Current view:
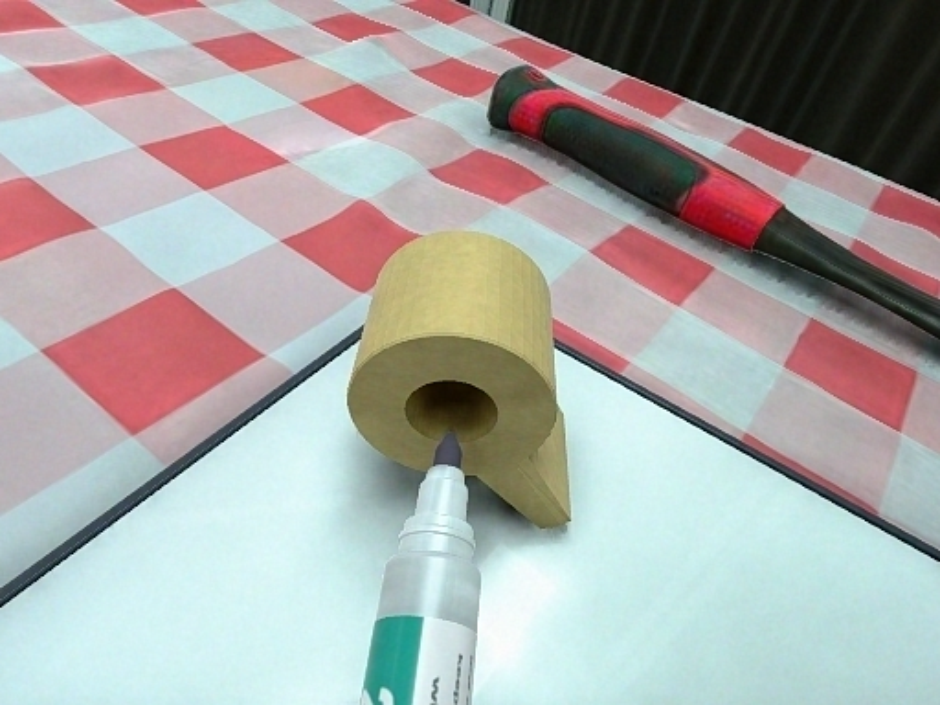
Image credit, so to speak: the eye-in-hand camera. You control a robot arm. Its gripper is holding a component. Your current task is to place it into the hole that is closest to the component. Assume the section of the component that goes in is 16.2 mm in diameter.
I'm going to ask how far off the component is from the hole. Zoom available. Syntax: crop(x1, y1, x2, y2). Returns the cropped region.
crop(150, 235, 620, 705)
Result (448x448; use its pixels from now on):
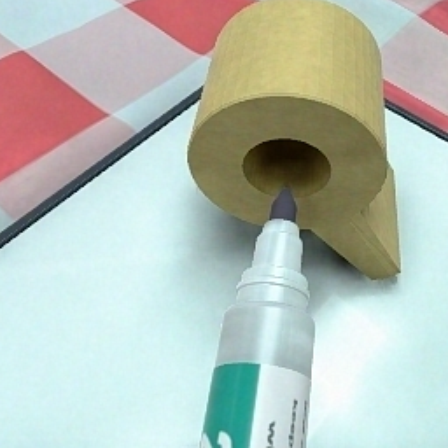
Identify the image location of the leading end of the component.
(286, 188)
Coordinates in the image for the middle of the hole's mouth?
(286, 170)
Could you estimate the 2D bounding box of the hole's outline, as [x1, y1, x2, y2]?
[242, 138, 331, 198]
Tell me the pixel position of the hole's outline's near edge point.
(289, 138)
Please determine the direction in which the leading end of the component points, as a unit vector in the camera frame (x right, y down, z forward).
[0.09, -0.79, 0.61]
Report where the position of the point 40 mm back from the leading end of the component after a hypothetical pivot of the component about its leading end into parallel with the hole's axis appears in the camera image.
(266, 390)
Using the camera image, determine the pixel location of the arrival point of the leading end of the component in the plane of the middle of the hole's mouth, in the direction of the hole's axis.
(288, 170)
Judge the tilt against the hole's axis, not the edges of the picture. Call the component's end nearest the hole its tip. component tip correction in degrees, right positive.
-2
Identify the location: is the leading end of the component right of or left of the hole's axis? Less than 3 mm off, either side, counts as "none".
none
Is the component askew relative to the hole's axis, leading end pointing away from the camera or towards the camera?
Towards
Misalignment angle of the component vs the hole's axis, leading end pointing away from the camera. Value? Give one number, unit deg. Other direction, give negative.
-10
